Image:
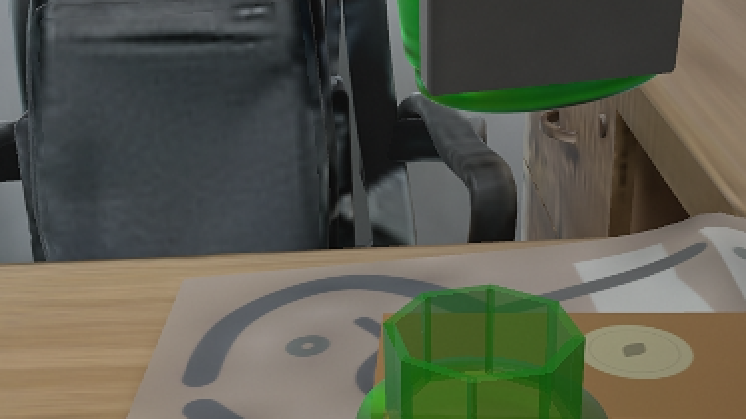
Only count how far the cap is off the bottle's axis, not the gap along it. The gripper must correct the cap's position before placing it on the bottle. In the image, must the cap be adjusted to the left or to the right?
To the left

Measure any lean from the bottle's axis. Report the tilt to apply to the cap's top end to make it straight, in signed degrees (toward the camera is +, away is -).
-2°

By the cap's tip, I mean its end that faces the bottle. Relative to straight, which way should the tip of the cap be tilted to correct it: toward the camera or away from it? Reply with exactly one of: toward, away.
toward

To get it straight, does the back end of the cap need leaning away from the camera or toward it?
Away from the camera

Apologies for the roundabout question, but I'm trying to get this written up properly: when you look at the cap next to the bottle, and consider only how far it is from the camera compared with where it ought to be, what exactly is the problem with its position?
It's too far from the camera

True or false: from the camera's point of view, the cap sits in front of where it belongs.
False

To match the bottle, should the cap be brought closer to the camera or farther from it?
Closer

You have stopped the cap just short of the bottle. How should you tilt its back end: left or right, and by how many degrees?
Right, 6°

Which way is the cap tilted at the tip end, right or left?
Right
